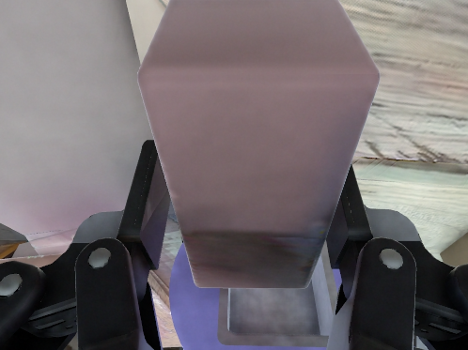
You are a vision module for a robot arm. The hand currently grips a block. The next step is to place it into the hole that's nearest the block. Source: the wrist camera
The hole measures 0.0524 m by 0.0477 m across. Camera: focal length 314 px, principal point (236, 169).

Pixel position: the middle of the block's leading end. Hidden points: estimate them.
(250, 235)

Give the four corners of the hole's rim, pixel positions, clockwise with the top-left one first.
(230, 231), (317, 231), (336, 335), (227, 334)

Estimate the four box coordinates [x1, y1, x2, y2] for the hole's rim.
[227, 231, 336, 335]

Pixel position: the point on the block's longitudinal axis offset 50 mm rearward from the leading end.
(253, 156)

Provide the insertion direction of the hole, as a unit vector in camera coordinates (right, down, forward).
[0.01, 0.69, 0.73]

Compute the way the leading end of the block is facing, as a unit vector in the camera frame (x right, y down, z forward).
[0.01, 0.68, 0.73]

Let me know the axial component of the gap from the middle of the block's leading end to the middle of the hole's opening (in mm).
26 mm

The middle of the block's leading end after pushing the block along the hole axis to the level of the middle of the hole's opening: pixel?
(248, 262)

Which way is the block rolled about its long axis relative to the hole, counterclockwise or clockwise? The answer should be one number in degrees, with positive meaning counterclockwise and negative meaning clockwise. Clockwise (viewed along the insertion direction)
0

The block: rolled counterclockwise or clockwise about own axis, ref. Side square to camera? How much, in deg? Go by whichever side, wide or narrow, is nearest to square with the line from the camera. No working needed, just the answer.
counterclockwise, 3°

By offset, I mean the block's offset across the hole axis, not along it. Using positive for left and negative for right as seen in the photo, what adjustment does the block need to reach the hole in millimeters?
-15 mm

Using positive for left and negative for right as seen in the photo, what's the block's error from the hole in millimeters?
+15 mm

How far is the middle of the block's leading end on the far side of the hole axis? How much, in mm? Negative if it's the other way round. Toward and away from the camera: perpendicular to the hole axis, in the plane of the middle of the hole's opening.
6

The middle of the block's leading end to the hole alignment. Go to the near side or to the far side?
near side
